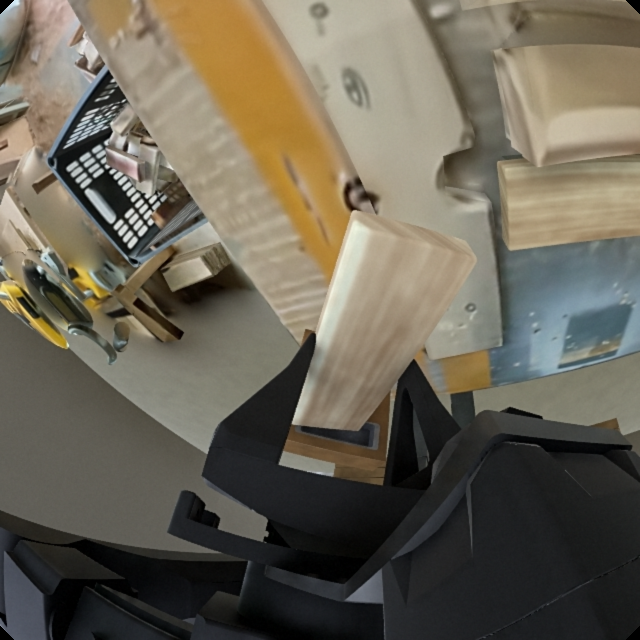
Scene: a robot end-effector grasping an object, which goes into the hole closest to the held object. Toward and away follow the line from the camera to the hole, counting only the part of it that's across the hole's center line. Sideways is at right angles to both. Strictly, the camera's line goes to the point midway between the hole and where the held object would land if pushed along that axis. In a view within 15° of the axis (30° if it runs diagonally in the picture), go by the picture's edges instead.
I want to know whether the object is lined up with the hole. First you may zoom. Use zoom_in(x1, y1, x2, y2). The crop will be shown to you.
zoom_in(180, 180, 500, 500)
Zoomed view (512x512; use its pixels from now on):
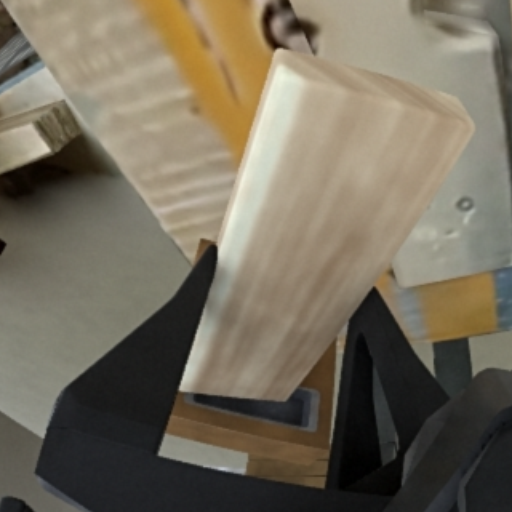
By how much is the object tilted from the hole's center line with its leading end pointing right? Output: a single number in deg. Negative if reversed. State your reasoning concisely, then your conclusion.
Leading end at (233, 383)
50 mm back along its center line: (264, 325)
If it were straight, that would be at (265, 329)
The difference has a component of 2.7 px left
At about 2.82 px/mm, that's 2.7 / 2.82 = 1.0 mm
Its rear end leans asin(1.0 / 50) = 1° that way, so its leading end points right
Answer: 1
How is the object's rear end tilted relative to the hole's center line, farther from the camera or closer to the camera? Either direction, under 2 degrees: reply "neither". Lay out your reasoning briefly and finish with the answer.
Leading end at (233, 383)
50 mm back along its center line: (264, 325)
If it were straight, that would be at (265, 329)
The difference has a component of 3.1 px farther from the camera
At about 2.35 px/mm, that's 3.1 / 2.35 = 1.3 mm
Its rear end leans asin(1.3 / 50) = 1° that way, so its leading end points closer to the camera
Answer: neither
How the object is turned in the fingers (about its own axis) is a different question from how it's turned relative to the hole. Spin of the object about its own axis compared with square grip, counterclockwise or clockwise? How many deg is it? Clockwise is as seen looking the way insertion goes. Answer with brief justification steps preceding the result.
Across its leading end, its midline runs from (178, 377) to (285, 388)
Square in the fingers, that would run from (179, 370) to (285, 395)
So it's rolled about 8° counterclockwise
Answer: 8 degrees counterclockwise
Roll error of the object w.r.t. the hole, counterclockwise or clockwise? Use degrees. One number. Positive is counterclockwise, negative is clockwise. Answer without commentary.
9
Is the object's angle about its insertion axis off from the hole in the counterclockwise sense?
Yes.
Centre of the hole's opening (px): (254, 397)
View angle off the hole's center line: 26 degrees
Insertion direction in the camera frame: [-0.21, 0.65, 0.73]
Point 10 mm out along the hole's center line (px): (260, 388)
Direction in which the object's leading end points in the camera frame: [-0.21, 0.68, 0.71]
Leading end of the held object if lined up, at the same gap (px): (255, 396)
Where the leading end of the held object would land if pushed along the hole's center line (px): (232, 384)
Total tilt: 2 degrees
